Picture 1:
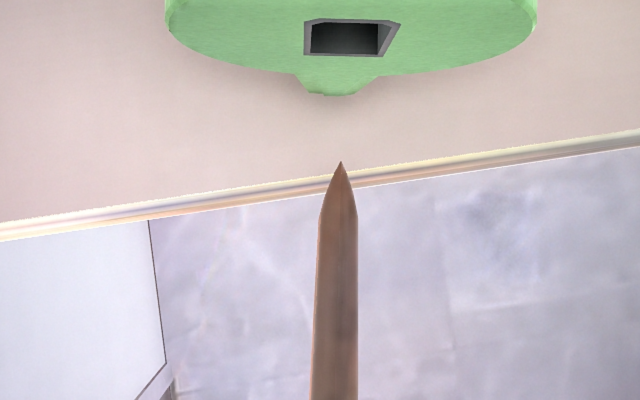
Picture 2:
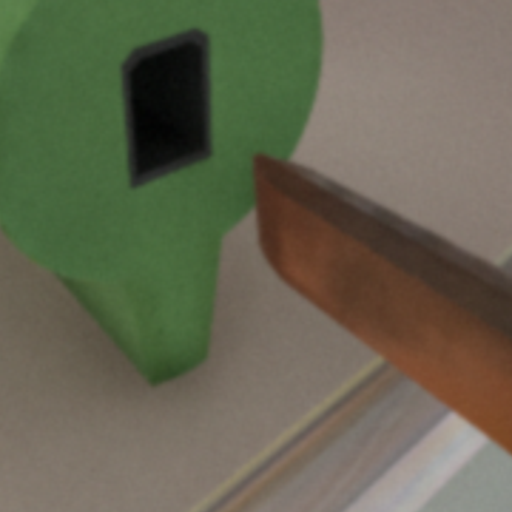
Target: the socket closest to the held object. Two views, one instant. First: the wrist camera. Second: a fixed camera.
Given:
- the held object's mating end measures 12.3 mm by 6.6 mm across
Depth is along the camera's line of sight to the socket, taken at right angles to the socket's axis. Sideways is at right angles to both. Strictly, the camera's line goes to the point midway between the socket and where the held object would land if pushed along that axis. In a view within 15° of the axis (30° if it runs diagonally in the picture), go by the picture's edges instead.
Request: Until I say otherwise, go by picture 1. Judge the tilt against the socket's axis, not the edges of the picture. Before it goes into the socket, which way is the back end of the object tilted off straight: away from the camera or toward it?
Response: The back end is tilted 6° toward the camera.
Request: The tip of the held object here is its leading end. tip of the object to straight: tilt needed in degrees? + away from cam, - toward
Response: -6°
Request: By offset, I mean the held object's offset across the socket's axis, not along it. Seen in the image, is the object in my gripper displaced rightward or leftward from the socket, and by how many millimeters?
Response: Leftward, 1 mm
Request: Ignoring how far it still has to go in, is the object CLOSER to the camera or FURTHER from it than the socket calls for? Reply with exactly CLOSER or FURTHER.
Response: FURTHER
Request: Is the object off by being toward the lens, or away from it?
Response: Away from the lens, 3 mm.
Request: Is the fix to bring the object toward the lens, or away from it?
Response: Toward the lens, 3 mm.
